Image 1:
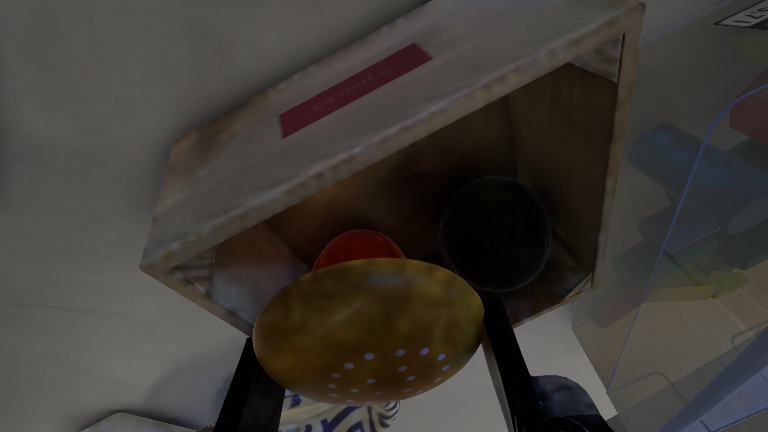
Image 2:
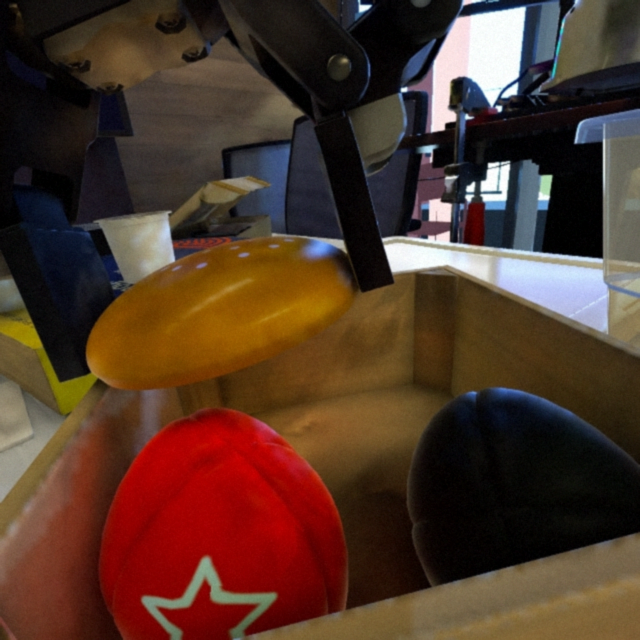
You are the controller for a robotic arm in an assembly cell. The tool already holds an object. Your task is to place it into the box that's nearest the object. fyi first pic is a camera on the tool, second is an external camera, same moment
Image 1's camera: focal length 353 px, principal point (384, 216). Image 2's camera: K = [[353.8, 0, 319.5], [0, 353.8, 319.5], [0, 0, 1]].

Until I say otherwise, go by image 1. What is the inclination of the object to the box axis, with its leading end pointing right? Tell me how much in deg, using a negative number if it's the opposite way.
10
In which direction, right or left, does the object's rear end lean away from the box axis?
Left
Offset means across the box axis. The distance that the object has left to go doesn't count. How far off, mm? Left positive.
29.3 mm
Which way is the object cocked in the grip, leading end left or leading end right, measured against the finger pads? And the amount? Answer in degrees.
Left, 2°
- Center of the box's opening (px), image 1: (445, 280)
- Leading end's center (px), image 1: (371, 325)
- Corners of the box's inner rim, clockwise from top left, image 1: (165, 268), (622, 30), (593, 286), (363, 397)
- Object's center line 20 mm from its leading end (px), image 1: (377, 388)
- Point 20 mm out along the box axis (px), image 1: (471, 328)
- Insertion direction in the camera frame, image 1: [-0.28, -0.64, 0.71]
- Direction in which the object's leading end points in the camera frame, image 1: [-0.11, -0.68, 0.72]
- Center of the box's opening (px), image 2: (346, 348)
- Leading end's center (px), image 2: (237, 319)
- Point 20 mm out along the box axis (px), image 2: (342, 277)
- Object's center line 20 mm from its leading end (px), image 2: (211, 249)
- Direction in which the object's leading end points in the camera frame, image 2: [0.25, 0.90, 0.35]
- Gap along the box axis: 9.0 mm
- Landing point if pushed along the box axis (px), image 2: (242, 348)
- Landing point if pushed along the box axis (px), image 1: (364, 302)
